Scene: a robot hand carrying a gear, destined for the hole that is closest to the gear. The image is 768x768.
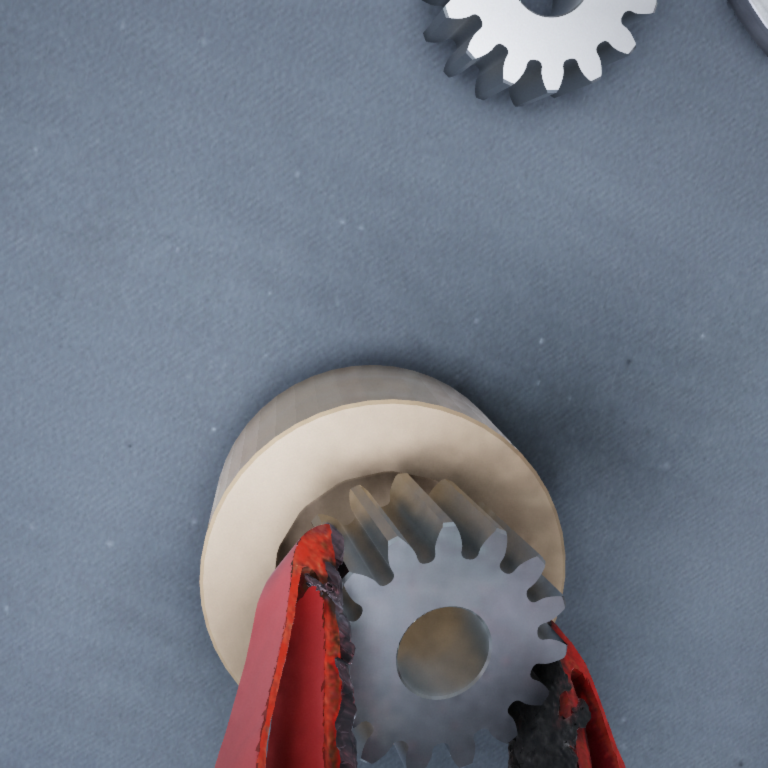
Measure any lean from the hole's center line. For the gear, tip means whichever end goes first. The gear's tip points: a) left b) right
a

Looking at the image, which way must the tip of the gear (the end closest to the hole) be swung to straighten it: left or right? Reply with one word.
right

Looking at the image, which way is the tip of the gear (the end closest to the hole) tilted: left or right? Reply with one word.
left

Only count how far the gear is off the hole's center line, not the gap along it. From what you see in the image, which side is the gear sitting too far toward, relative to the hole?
The right

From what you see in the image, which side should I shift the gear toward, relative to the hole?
The left

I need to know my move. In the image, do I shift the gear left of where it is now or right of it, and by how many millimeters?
Left of it, 2.0 mm

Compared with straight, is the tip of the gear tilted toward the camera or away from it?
The tip is tilted 3° toward the camera.

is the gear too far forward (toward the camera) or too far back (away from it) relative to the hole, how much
too far forward, 3.0 mm
